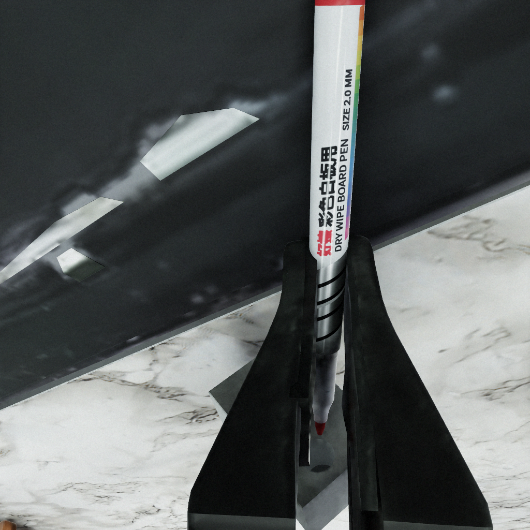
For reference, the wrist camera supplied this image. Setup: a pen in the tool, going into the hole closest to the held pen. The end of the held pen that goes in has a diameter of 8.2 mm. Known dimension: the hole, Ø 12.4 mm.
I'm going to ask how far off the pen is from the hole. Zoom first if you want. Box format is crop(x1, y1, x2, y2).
crop(230, 370, 370, 510)
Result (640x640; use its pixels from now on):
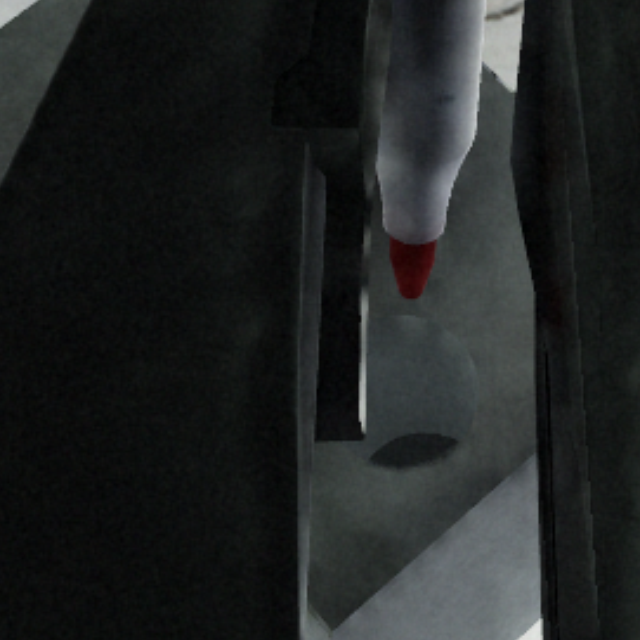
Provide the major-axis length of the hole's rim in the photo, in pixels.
158
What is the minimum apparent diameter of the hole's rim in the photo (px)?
153
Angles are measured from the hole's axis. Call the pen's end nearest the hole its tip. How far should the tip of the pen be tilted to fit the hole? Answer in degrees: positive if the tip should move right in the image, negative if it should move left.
+11°
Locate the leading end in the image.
(410, 294)
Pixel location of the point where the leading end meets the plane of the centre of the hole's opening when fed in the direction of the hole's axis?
(429, 388)
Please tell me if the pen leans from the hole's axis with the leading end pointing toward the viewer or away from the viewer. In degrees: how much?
17° toward
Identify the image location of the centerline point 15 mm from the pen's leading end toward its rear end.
(417, 137)
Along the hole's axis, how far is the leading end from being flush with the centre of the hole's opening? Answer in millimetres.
15.4 mm
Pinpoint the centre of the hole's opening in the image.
(399, 390)
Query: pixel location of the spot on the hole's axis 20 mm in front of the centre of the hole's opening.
(372, 267)
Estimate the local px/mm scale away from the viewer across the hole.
12.4
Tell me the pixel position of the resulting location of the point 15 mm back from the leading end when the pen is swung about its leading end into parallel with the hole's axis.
(390, 192)
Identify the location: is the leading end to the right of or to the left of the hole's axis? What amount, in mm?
2.3 mm right
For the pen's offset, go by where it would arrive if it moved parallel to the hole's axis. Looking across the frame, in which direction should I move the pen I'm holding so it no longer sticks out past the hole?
To the left.
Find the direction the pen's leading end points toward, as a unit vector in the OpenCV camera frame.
[0.01, 0.89, 0.45]
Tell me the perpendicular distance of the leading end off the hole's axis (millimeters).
2.3
